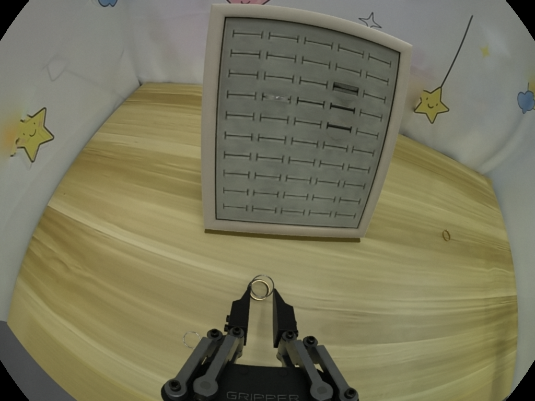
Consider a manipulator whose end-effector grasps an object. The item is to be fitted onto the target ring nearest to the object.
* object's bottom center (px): (262, 286)
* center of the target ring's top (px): (259, 289)
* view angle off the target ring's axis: 8°
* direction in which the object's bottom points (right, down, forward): [-0.07, 0.30, 0.95]
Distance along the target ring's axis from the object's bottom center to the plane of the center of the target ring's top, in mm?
Hard to tell from nearly end-on: roughly 27 to 50 mm. A look from the side would settle it.
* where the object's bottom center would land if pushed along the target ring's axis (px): (259, 290)
